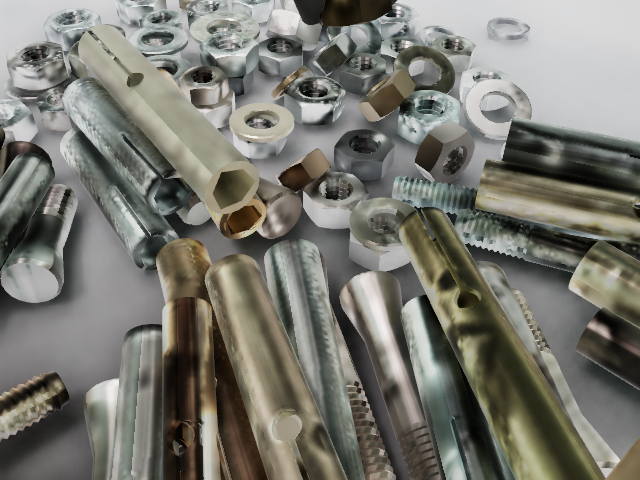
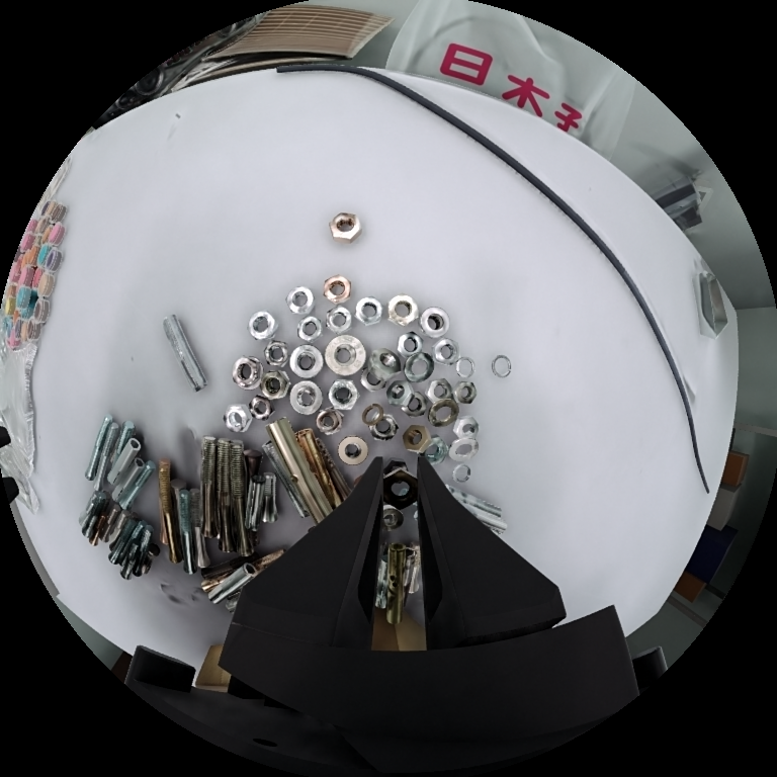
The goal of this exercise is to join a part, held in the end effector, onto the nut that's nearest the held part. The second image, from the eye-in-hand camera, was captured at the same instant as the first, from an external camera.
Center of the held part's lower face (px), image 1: (353, 15)
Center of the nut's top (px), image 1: (365, 143)
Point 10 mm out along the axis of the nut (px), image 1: (367, 107)
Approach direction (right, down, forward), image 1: [-0.01, 0.72, 0.69]
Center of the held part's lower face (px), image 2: (400, 486)
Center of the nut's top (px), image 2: (396, 472)
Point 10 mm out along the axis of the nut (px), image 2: (399, 479)
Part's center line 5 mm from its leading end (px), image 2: (400, 489)
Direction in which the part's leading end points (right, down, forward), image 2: [0.02, 0.14, 0.99]
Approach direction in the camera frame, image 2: [-0.12, -0.07, 0.99]
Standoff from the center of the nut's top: 30 mm
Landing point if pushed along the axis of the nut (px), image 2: (391, 463)
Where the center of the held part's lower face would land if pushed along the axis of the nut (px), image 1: (348, 132)

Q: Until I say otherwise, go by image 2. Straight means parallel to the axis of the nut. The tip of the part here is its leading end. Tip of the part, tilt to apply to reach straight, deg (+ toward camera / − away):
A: 14°

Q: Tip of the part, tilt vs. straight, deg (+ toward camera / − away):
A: -14°

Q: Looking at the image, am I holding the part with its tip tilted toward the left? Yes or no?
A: No

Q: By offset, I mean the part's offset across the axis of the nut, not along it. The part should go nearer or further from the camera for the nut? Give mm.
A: Further, 6 mm.

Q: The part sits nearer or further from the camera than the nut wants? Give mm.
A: Nearer, 6 mm.
